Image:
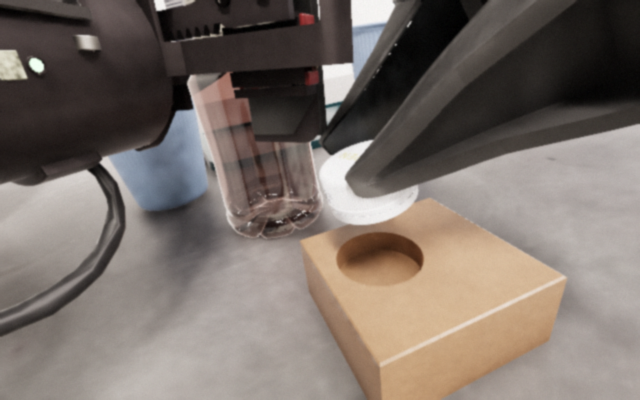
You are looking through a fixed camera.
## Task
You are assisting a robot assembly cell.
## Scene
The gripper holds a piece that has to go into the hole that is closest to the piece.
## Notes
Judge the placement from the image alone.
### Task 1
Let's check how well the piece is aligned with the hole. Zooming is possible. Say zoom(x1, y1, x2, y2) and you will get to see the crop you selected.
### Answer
zoom(260, 120, 480, 340)
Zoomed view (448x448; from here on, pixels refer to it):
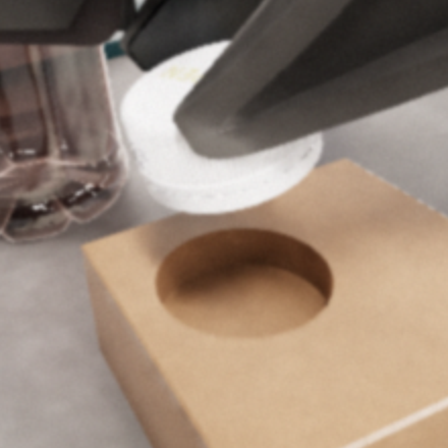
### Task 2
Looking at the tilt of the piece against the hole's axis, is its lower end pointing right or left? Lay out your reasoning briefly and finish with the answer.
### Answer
Lower end at [231, 158]
10 mm back along its center line: [216, 107]
If it were straight, that would be at [227, 103]
The difference has a component of 11.9 px left
At about 6.29 px/mm, that's 11.9 / 6.29 = 1.9 mm
Its upper end leans asin(1.9 / 10) = 11° that way, so its lower end points right
So: right
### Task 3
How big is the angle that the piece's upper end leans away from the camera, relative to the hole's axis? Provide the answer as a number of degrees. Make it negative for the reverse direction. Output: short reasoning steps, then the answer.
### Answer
If it were straight, the piece would be seen about 62° from end-on
It's seen about 58° from end-on
Its upper end leans 62 - 58 = 4° toward the camera, so its lower end points away from the camera
So: -4
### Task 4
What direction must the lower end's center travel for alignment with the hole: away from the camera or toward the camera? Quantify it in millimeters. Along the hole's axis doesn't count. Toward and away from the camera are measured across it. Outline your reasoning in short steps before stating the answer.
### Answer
Lower end at [231, 158], hole at [242, 277]
Gap along the axis ≈ 25.6 mm
Pushed straight in, it lands at [237, 279]
Its miss has a component of 2.7 px toward the camera
Scale that way ≈ 3.36 px/mm
Offset = 2.7 / 3.36 = 0.8 mm
So: away, 0.8 mm
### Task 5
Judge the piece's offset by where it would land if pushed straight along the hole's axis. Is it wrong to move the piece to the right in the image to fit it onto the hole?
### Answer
No
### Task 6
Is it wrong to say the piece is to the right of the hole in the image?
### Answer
Yes
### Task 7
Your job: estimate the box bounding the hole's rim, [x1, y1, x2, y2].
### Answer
[155, 228, 332, 338]
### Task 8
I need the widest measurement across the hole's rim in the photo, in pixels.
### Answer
178 px
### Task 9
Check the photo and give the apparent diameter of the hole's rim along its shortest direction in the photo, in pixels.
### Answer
110 px
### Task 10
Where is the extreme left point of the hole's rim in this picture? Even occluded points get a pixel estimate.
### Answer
[155, 279]
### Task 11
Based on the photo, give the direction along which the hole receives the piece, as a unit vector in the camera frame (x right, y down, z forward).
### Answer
[0.13, 0.88, 0.46]
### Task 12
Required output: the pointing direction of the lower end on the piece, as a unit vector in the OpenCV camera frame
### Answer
[0.32, 0.82, 0.48]
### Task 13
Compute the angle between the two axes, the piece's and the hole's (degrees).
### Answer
12 degrees
